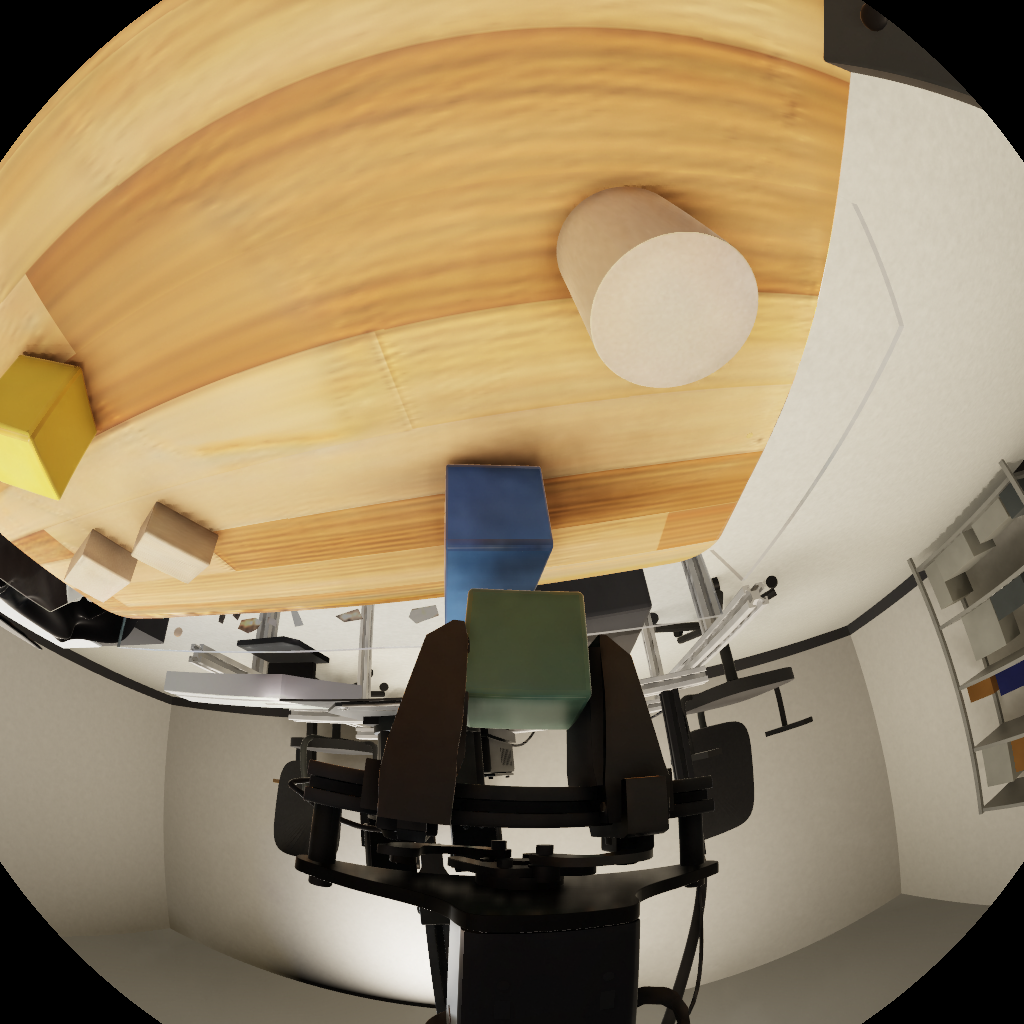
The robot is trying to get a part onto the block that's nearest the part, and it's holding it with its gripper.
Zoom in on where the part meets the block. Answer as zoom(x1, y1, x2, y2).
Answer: zoom(380, 390, 740, 750)
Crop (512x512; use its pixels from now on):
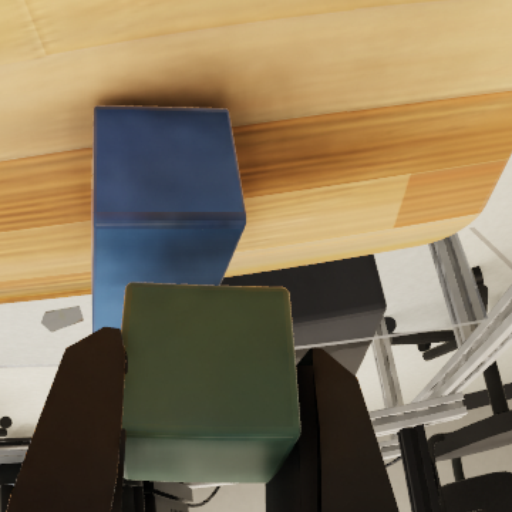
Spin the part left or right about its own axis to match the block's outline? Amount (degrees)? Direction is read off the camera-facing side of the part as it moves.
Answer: 6 degrees right
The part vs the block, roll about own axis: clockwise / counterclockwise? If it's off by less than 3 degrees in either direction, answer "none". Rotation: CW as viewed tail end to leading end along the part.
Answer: counterclockwise
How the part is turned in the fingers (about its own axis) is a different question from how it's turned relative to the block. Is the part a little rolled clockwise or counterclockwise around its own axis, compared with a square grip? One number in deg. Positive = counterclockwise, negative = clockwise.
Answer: +7
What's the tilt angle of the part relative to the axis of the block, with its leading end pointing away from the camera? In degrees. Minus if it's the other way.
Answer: +9
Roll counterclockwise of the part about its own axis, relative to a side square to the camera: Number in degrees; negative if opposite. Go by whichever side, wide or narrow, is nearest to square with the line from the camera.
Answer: -3
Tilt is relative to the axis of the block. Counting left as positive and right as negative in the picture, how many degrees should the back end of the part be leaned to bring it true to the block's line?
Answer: -6°
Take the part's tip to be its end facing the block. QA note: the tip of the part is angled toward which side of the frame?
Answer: Right
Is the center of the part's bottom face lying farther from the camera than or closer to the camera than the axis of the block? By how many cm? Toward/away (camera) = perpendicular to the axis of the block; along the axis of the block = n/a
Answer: 0.97 cm closer
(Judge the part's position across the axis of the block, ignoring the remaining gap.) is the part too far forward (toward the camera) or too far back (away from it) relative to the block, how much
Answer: too far forward, 9.7 mm
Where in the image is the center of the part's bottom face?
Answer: (203,321)
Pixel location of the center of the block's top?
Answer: (156,292)
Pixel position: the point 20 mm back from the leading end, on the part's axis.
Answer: (202,413)
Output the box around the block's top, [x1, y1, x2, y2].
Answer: [91, 223, 249, 339]
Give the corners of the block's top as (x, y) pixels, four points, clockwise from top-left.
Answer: (92,223), (249,223), (199,336), (91,339)
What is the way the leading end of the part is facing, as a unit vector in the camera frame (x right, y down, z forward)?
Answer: [0.02, -0.71, 0.70]
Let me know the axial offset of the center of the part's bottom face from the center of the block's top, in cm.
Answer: 1.19
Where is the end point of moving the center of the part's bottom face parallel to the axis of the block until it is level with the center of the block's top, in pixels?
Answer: (198,269)
